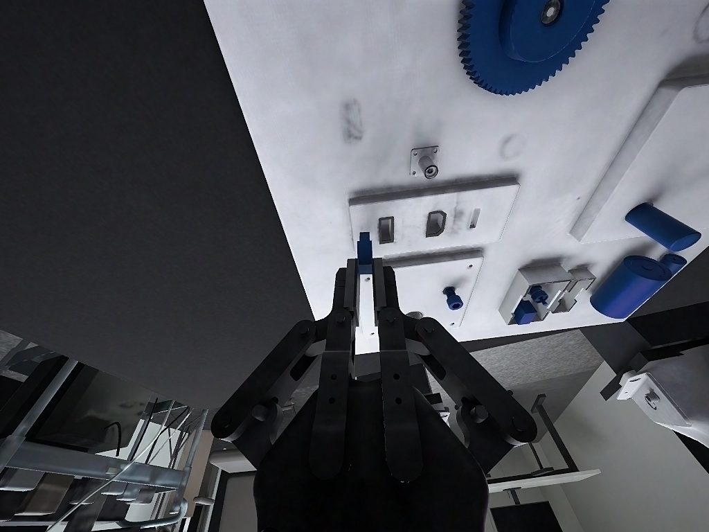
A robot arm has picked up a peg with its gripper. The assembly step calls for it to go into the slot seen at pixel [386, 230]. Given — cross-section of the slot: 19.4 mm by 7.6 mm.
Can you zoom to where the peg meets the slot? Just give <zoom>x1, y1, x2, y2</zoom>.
<zoom>320, 180, 430, 290</zoom>
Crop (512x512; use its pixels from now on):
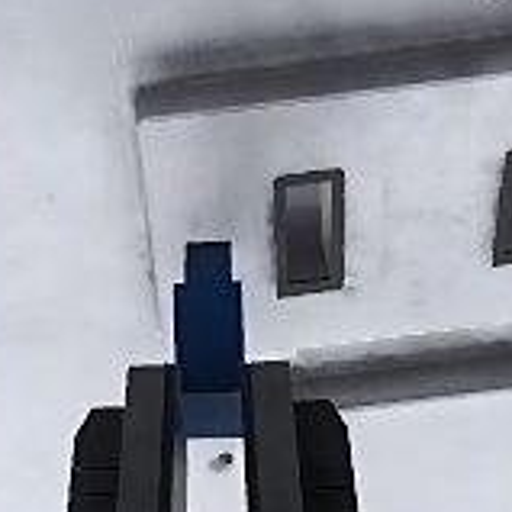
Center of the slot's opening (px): (309, 234)
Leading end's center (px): (211, 287)
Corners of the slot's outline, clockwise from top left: (284, 186), (333, 180), (332, 279), (286, 285)
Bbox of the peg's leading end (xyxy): [185, 240, 235, 330]
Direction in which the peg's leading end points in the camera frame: [0.03, -0.75, 0.66]
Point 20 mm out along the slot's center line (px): (332, 315)
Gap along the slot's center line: 10.7 mm
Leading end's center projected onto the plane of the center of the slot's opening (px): (203, 245)
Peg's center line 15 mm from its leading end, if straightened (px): (222, 352)
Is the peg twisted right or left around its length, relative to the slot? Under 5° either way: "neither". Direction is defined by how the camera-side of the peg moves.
neither
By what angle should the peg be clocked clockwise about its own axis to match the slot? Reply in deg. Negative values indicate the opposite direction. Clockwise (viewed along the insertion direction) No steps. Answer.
0
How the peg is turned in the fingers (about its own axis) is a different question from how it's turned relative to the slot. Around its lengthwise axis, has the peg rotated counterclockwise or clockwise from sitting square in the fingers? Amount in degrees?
0°
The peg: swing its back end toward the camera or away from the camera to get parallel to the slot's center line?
Toward
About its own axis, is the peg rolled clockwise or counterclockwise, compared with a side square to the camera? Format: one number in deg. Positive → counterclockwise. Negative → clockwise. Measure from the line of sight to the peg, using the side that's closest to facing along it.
+3
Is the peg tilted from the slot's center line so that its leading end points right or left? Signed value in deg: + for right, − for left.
+7
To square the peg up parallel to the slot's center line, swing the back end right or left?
Right
